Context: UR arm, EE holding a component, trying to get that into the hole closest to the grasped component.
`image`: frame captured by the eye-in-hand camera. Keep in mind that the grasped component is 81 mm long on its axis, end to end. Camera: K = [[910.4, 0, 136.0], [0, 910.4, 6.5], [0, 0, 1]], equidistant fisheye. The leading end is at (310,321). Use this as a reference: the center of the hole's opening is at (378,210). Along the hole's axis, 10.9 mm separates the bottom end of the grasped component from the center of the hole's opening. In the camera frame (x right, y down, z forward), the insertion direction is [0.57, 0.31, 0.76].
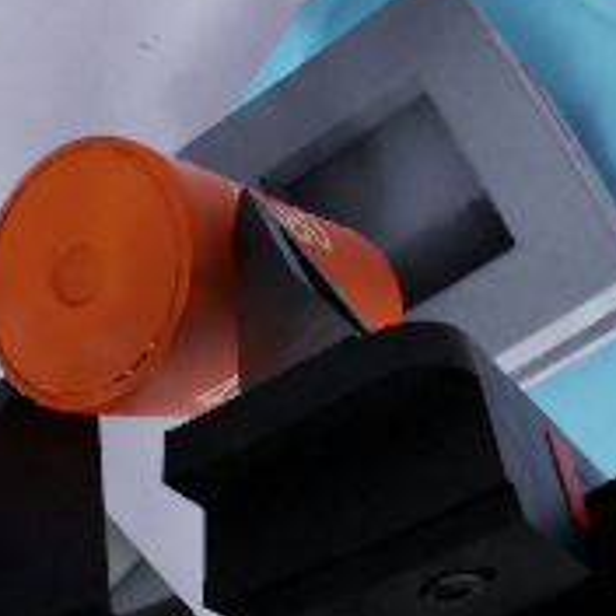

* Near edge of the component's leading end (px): (401,340)
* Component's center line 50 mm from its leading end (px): (185,295)
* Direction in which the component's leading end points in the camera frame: [0.62, 0.37, 0.69]
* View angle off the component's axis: 28°
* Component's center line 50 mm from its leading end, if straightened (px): (198,316)
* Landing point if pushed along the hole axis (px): (329,322)

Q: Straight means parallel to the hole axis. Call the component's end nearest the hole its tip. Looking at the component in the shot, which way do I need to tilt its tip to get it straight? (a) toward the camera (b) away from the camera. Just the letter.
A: b

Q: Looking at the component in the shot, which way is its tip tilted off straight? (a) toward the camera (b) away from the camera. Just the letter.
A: a

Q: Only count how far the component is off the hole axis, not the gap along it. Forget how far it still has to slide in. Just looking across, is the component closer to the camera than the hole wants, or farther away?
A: farther away

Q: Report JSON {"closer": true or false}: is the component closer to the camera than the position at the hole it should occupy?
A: {"closer": false}

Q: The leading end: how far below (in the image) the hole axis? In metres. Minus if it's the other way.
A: 0.0287

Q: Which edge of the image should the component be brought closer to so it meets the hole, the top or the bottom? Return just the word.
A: top

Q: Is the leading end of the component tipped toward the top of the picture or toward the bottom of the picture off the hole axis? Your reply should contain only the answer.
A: Down

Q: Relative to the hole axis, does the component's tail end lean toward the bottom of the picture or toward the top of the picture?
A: Up
